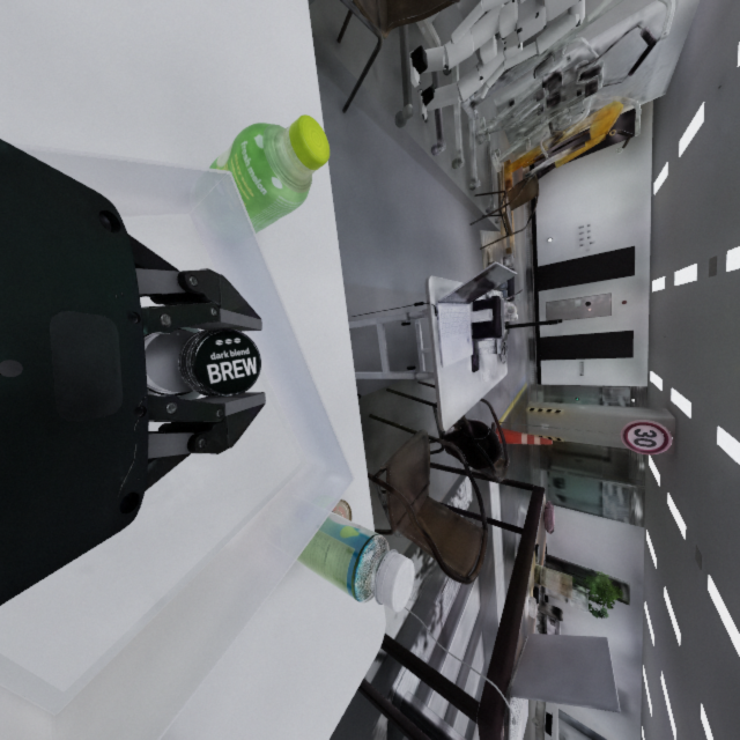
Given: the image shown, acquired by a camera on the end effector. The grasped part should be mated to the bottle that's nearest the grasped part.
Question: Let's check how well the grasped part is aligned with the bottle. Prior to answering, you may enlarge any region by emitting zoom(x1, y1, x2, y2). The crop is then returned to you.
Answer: zoom(80, 290, 320, 530)
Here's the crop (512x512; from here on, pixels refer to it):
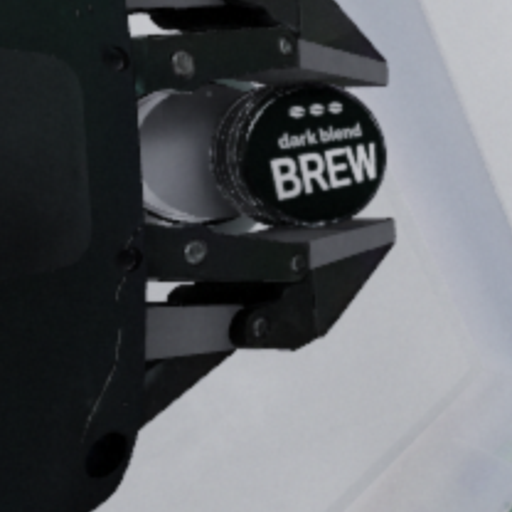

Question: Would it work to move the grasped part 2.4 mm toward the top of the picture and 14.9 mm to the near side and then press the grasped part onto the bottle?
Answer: Yes. It's already straight, so go ahead.
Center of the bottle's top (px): (220, 151)
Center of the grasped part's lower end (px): (289, 155)
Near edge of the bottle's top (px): (134, 157)
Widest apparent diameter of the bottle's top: 156 px
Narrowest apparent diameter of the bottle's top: 132 px
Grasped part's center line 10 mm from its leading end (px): (307, 155)
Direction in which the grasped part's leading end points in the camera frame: [-0.81, 0.00, 0.59]
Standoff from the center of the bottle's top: 3.0 mm
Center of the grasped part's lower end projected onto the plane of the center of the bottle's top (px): (284, 156)
